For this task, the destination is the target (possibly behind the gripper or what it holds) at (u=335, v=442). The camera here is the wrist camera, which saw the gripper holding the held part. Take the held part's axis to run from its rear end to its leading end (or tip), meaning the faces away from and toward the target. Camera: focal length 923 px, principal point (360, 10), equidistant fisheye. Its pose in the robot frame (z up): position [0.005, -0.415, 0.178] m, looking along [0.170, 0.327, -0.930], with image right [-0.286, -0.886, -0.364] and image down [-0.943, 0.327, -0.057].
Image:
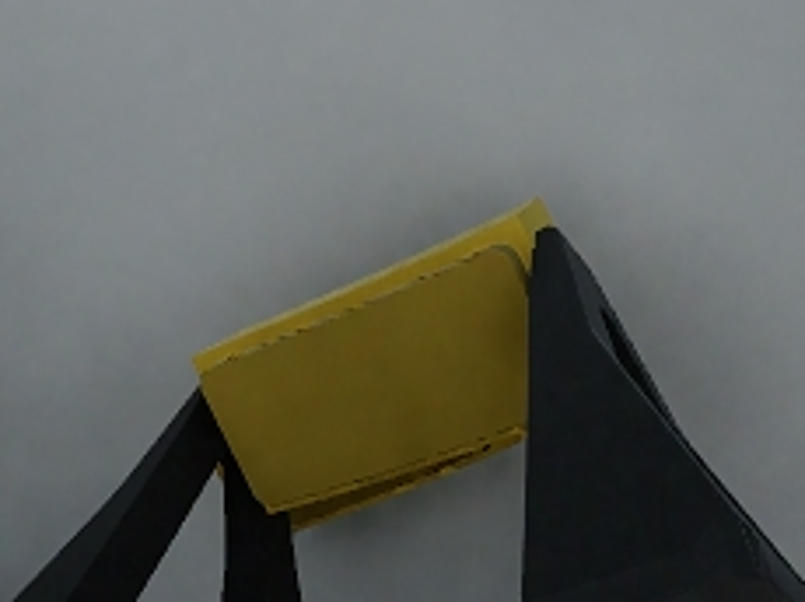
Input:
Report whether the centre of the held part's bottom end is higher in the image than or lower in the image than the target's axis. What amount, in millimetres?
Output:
higher, 22.1 mm
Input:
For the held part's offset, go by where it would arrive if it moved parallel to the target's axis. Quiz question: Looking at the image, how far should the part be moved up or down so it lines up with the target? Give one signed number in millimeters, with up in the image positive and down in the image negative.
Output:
-22.1 mm
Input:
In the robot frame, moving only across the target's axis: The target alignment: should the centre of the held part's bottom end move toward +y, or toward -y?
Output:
+y
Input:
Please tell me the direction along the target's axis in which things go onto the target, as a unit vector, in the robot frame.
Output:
[0.00, 0.00, -1.00]
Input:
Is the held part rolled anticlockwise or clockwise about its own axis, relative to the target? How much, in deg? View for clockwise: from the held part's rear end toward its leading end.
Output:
clockwise, 4 deg
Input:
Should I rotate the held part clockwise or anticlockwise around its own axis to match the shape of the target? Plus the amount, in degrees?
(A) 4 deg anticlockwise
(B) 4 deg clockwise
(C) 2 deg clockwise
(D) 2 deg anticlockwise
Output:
A
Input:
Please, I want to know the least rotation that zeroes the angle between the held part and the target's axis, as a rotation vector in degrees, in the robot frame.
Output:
[0, 1, 0]
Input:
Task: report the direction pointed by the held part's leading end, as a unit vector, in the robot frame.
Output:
[0.01, 0.00, -1.00]
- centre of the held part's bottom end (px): (418, 348)
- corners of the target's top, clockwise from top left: (191, 432), (429, 320), (501, 446), (255, 542)
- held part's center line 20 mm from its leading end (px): (380, 385)
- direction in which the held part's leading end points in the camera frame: [0.36, 0.05, 0.93]
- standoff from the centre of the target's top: 2.4 mm
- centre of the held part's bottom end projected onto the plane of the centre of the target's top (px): (423, 345)
